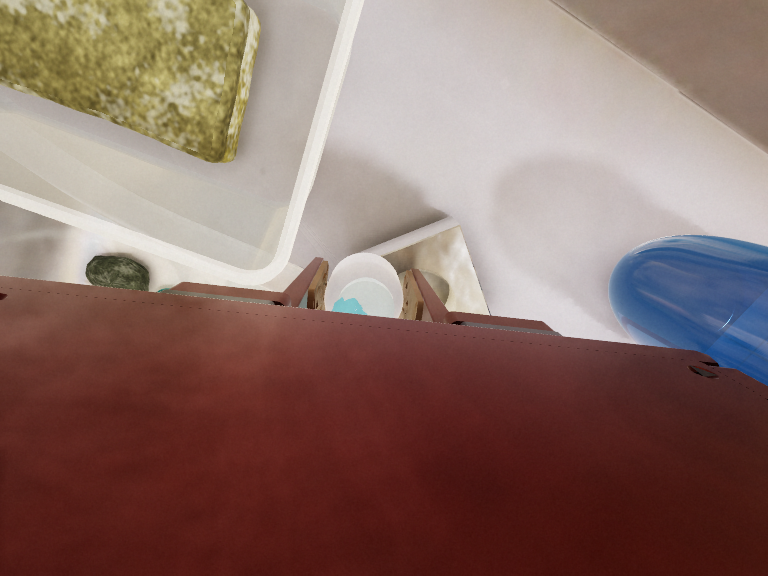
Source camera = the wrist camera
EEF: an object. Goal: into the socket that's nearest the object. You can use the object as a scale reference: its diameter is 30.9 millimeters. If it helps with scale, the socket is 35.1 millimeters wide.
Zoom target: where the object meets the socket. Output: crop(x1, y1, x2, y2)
crop(160, 160, 480, 480)
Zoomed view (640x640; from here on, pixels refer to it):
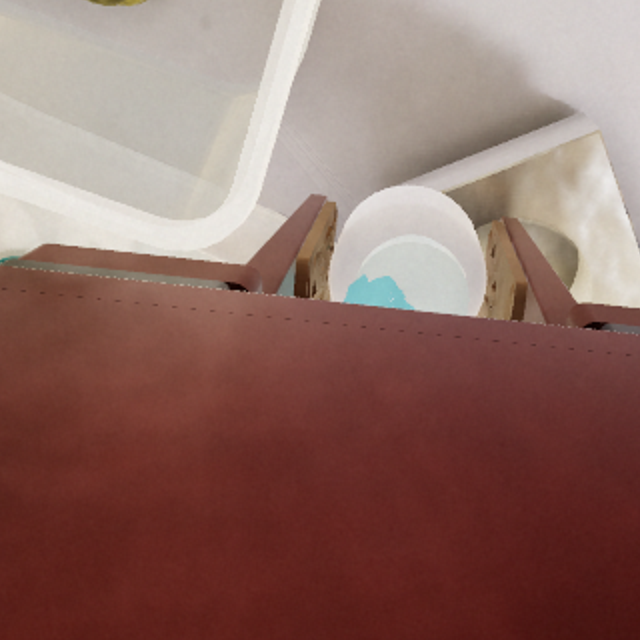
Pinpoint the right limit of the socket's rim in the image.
x=592, y=297
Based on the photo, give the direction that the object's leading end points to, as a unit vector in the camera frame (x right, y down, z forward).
[-0.04, -0.24, 0.97]
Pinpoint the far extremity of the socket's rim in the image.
x=509, y=362
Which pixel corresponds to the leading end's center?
x=409, y=255
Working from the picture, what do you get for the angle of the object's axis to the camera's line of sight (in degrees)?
14.0°
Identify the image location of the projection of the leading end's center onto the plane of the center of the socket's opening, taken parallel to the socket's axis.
x=410, y=251
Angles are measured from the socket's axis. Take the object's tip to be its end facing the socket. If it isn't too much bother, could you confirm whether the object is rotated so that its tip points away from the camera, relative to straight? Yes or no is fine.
Yes
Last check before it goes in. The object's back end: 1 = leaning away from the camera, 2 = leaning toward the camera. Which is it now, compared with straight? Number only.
2
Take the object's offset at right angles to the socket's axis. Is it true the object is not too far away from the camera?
Yes
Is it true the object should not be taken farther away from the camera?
No
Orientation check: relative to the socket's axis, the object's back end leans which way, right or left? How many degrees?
right, 4.4°
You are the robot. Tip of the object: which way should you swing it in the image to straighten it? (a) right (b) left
a
